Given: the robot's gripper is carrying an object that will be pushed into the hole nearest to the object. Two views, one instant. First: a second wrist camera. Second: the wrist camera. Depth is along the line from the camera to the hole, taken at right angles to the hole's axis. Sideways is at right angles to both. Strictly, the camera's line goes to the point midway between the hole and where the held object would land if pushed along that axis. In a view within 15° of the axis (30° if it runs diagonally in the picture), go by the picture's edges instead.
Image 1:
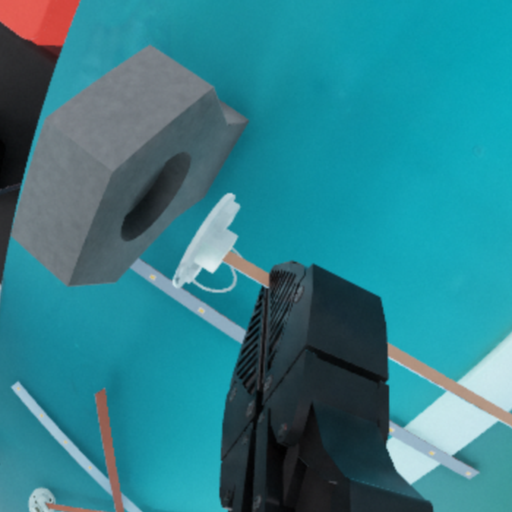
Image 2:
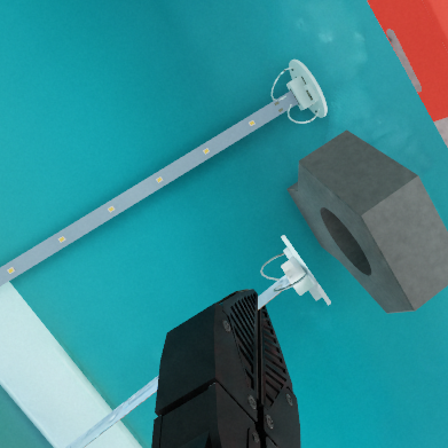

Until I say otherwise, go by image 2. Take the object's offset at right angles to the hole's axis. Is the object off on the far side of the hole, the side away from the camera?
No

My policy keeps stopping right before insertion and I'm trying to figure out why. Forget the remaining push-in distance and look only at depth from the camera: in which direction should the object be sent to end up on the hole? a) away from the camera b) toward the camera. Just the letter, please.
a

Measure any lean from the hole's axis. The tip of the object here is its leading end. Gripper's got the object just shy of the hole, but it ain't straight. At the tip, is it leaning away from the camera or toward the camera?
Toward

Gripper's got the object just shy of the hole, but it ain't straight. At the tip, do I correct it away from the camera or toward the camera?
Away

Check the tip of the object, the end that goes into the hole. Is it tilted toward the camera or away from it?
Toward the camera
